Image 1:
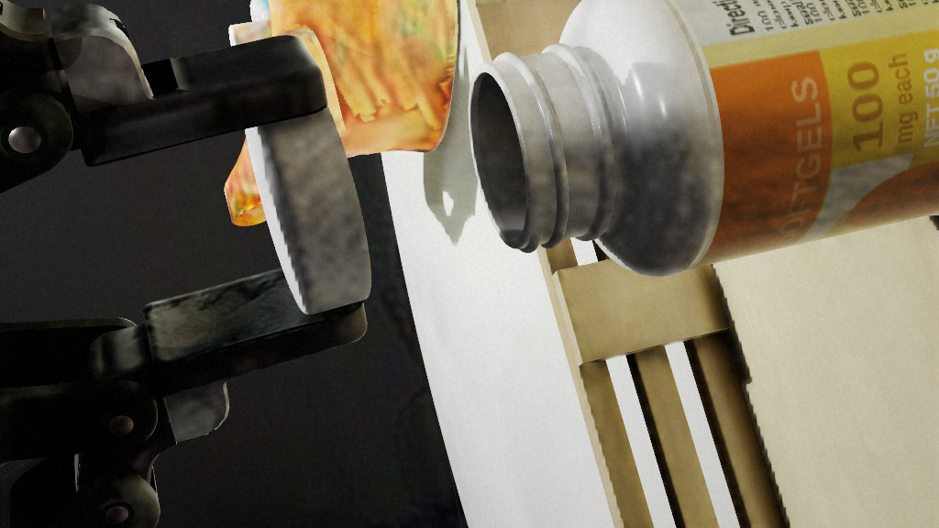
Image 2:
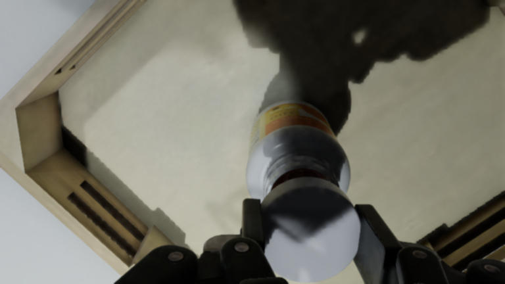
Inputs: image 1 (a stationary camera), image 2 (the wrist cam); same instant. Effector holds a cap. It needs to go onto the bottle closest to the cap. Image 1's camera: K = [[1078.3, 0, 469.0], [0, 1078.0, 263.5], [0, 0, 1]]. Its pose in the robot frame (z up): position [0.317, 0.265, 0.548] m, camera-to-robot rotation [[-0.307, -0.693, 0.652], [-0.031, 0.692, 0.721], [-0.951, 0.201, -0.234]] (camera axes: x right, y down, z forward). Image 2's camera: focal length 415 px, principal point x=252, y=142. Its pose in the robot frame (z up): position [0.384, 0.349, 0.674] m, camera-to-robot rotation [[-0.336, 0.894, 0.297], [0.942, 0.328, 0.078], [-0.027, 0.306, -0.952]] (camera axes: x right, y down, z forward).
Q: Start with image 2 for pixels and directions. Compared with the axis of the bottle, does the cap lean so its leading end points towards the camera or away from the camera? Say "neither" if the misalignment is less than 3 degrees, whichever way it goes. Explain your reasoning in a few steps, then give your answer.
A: If it were straight, the cap would be seen about 29° from end-on
It's seen about 27° from end-on
Its rear end leans 29 - 27 = 2° towards the camera, so its leading end points away from the camera
Answer: neither

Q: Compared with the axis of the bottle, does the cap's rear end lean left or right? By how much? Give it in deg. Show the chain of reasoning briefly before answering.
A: Leading end at x=305, y=223
10 mm back along its center line: x=309, y=235
If it were straight, that would be at x=307, y=236
The difference has a component of 1.6 px right
At about 2.62 px/mm, that's 1.6 / 2.62 = 0.6 mm
Its rear end leans asin(0.6 / 10) = 3° that way, so its leading end points left
Answer: right, 3 degrees

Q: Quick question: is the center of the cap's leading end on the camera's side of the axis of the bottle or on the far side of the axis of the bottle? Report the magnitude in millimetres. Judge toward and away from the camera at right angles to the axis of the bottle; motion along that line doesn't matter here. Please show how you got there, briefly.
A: Image 2: leading end at x=305, y=223, bottle at x=302, y=199
Image 1: leading end at x=334, y=188, bottle at x=496, y=157
Let g be the gap along the axis, d the offset away from image 2's camera, and s the offset to the right in image 2
s ≈ -0.8 mm
In image 2 it looks 10.0 mm out along the axis: 0.44 g + 0.9 d = 10.0
In image 1 it looks 28.9 mm out along the axis: 0.96 g + 0.27 d + 0.05 s = 28.9
Solving: g = 31.3 mm, d = -4.2 mm
Answer: camera's side, 4.2 mm
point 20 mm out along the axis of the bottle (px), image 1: x=392, y=177
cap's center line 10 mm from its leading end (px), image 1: x=279, y=202
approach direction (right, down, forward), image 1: [0.95, -0.20, 0.23]
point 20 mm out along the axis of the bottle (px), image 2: x=306, y=219
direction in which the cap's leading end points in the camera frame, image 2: [-0.02, -0.25, 0.97]
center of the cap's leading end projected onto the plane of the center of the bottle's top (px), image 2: x=299, y=191
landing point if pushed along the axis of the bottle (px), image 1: x=502, y=156
